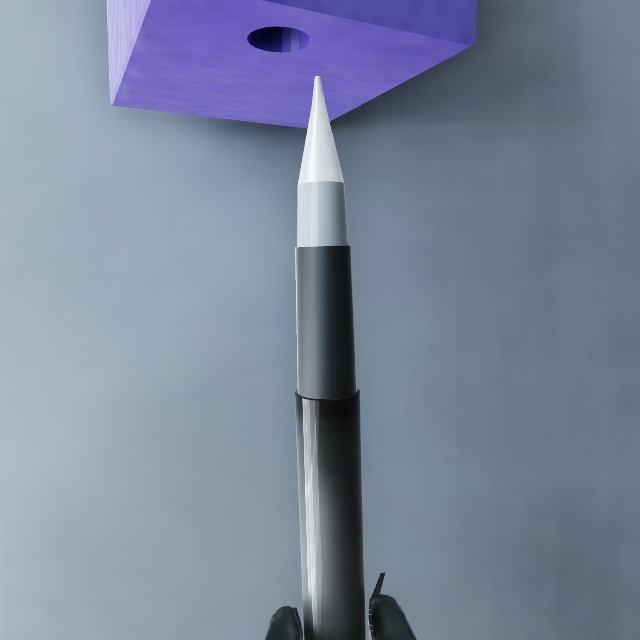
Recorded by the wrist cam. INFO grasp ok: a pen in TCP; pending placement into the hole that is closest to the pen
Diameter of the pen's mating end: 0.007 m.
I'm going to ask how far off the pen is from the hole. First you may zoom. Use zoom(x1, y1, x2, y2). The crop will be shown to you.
zoom(210, 0, 530, 320)
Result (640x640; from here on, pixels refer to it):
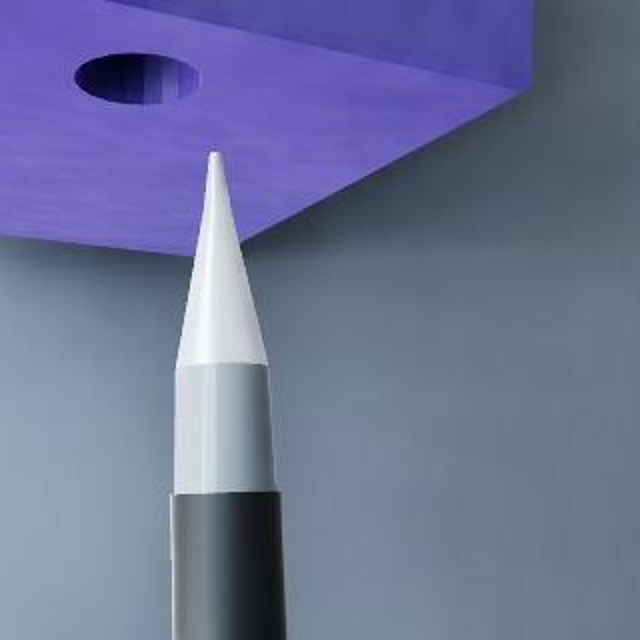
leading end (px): [215, 154]
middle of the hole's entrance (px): [138, 80]
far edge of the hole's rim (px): [140, 105]
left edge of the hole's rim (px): [74, 79]
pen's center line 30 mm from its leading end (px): [228, 574]
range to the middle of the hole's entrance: 8.8 cm
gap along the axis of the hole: 5 mm
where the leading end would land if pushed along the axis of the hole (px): [215, 80]
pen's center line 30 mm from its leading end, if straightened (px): [216, 575]
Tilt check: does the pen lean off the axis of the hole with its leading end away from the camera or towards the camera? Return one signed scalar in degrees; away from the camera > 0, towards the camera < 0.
-1
